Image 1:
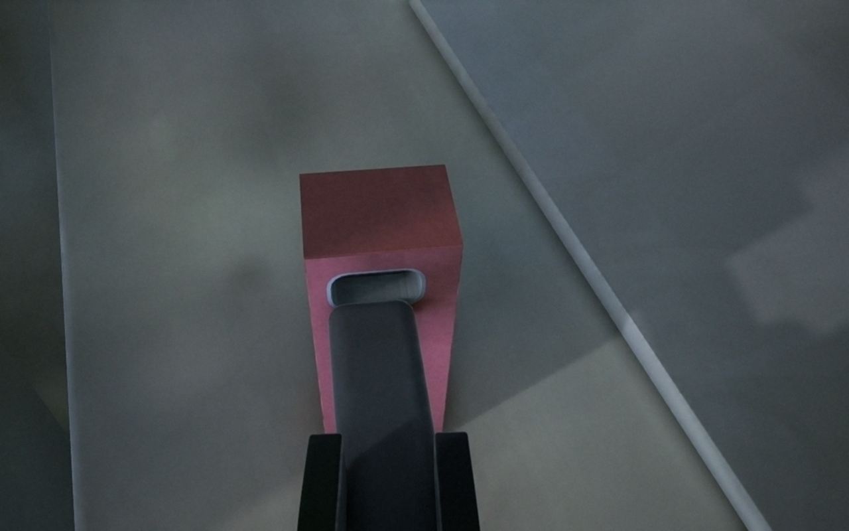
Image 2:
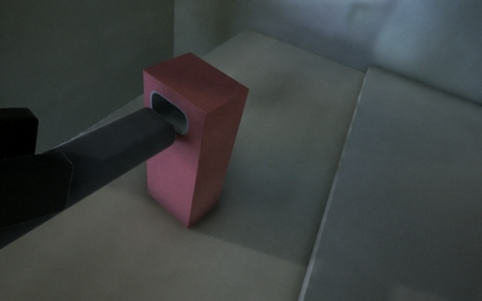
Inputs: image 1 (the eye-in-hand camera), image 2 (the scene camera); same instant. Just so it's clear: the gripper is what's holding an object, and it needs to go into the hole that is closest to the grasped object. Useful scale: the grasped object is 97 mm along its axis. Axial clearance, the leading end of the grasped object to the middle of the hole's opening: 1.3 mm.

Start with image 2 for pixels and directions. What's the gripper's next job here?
Move the object 3.1 mm up in the image and 6.7 mm toward the camera. Then guide it straight in.
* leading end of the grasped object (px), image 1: [370, 310]
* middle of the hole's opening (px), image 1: [376, 289]
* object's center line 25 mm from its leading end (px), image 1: [379, 385]
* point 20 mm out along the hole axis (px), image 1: [384, 350]
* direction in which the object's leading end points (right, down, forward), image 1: [-0.14, -0.75, 0.65]
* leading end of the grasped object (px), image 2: [163, 123]
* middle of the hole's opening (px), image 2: [168, 113]
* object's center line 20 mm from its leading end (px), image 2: [130, 140]
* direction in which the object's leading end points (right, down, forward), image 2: [0.60, -0.47, 0.65]
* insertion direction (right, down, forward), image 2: [0.60, -0.48, 0.64]
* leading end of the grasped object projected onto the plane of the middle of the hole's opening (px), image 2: [165, 122]
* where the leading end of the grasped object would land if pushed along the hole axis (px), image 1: [369, 306]
